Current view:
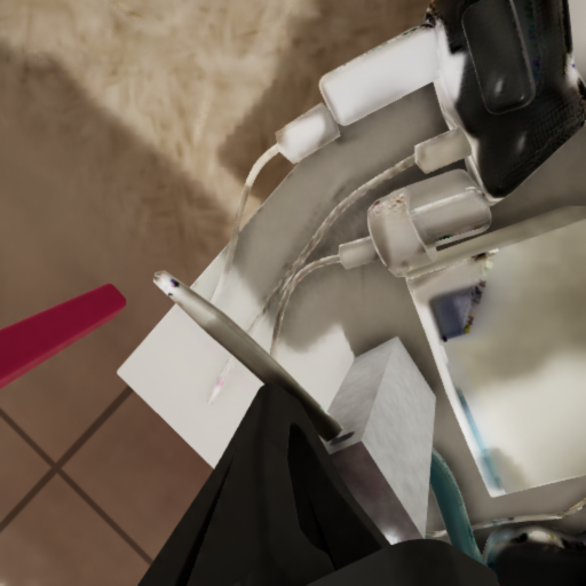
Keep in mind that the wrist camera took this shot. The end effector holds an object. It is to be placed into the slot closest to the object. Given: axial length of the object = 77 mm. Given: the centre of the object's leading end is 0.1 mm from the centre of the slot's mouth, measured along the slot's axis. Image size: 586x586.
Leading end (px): (336, 436)
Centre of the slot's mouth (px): (341, 438)
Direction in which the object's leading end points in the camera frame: [0.73, 0.68, 0.05]
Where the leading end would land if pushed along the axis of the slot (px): (336, 436)
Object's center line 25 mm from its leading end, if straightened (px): (294, 370)
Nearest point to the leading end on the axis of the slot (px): (341, 438)
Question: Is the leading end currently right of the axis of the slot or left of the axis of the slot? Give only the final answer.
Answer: Left
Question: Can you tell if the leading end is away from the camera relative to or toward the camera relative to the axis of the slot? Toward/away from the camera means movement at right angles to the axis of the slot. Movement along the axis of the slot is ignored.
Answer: Away
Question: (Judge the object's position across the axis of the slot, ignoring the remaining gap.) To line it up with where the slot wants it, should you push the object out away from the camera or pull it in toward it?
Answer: Pull in
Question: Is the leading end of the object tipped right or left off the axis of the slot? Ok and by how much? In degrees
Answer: 15° right
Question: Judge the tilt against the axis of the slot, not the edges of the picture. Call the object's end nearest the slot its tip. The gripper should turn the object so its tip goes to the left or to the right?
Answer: So the tip goes to the left.
